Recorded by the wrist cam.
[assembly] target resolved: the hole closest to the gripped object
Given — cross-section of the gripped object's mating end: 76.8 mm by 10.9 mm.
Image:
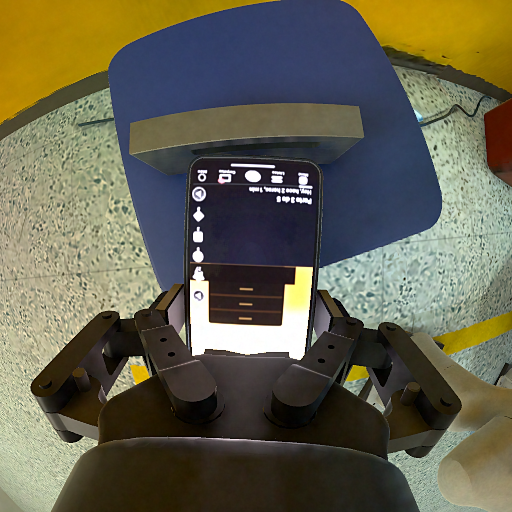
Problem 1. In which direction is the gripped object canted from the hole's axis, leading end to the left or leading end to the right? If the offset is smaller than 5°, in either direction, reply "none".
Right

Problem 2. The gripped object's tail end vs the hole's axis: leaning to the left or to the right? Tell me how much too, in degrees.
7° left
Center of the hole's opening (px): (255, 146)
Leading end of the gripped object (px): (256, 156)
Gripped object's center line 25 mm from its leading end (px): (254, 199)
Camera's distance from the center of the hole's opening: 15.5 cm
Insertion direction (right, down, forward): [-0.07, -0.99, -0.12]
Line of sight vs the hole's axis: 72°
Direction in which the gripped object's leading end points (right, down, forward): [0.04, -0.99, -0.12]

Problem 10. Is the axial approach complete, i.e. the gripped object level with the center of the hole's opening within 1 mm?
No
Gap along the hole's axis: 7.7 mm
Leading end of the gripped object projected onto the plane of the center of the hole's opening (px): (255, 143)
